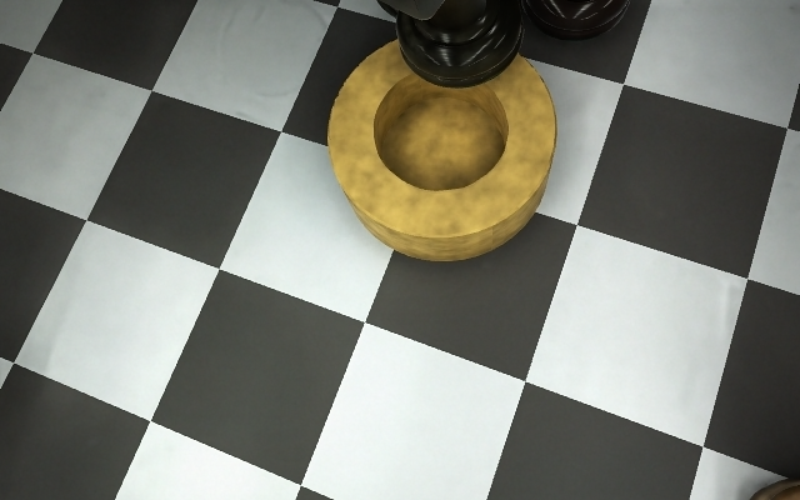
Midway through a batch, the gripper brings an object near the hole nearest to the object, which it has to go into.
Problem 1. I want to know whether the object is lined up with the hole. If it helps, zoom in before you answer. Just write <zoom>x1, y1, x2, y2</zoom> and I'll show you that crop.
<zoom>270, 0, 620, 350</zoom>
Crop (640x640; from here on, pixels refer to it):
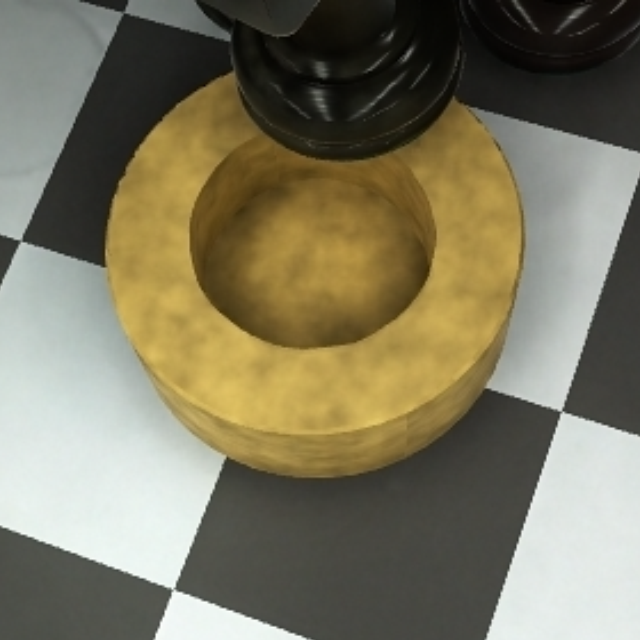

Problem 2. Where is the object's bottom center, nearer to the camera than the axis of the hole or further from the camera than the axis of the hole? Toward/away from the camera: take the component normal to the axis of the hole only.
further

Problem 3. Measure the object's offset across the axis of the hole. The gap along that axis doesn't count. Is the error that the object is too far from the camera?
Yes

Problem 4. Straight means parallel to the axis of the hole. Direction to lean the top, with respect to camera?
Toward the camera.

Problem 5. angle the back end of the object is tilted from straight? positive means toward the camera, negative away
-3°

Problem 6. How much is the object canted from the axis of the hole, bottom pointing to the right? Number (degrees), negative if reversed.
5

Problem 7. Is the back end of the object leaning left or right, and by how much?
Left, 5°
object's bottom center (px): (349, 66)
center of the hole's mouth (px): (311, 233)
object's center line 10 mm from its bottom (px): (339, 15)
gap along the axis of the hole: 2.1 mm
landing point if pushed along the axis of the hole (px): (350, 75)
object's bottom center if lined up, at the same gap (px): (310, 225)
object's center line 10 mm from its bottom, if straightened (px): (347, 17)
